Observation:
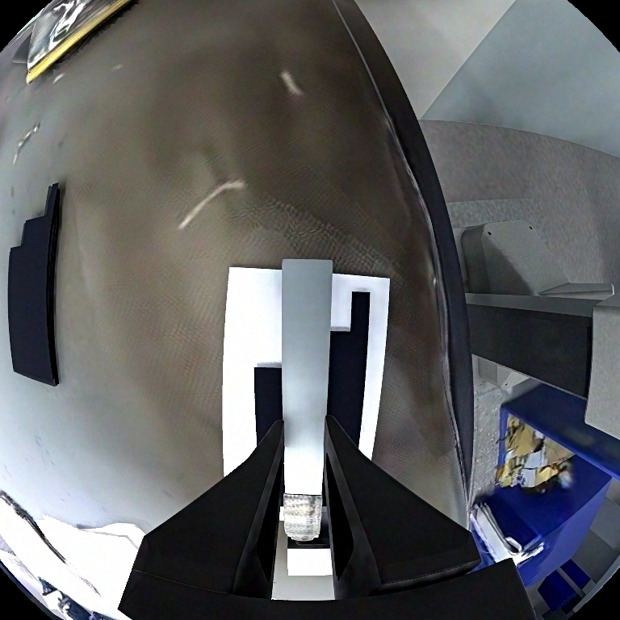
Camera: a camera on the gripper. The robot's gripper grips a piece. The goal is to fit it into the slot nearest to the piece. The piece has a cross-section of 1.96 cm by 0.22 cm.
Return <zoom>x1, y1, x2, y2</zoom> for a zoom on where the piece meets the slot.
<zoom>210, 420, 350, 560</zoom>
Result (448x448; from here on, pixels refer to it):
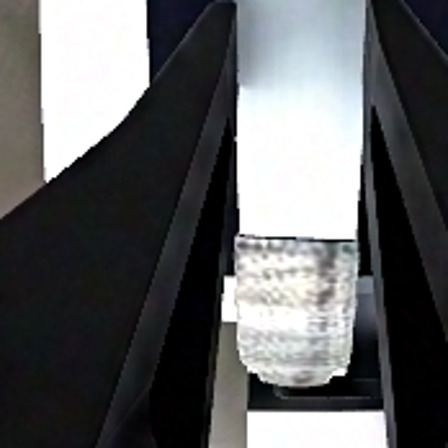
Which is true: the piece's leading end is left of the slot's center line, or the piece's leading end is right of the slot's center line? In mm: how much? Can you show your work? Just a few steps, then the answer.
Leading end at (294, 382), slot at (340, 389)
Gap along the axis ≈ 2.6 mm
Pushed straight in, it lands at (294, 390)
Its miss has a component of 45.7 px left
Scale that way ≈ 5.56 px/mm
Offset = 45.7 / 5.56 = 8.2 mm
Answer: 8.2 mm left
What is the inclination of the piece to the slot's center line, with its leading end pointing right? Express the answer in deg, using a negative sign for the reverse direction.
0
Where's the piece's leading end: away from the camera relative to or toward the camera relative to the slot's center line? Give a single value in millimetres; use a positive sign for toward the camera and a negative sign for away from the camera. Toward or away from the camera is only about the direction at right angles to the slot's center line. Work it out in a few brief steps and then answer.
Leading end at (294, 382), slot at (340, 389)
Gap along the axis ≈ 2.6 mm
Pushed straight in, it lands at (294, 390)
Its miss has a component of 3.2 px toward the camera
Scale that way ≈ 3.89 px/mm
Offset = 3.2 / 3.89 = 0.8 mm
Answer: +0.8
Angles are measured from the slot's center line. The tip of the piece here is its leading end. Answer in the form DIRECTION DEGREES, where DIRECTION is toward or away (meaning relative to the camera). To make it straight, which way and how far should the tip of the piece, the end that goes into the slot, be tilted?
toward 6
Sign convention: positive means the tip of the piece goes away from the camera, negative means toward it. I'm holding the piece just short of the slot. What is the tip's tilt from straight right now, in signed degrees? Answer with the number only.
6
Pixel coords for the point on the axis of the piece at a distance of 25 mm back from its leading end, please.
(295, 306)
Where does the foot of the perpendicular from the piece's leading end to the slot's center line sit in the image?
(340, 381)
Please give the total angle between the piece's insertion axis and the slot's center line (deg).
6
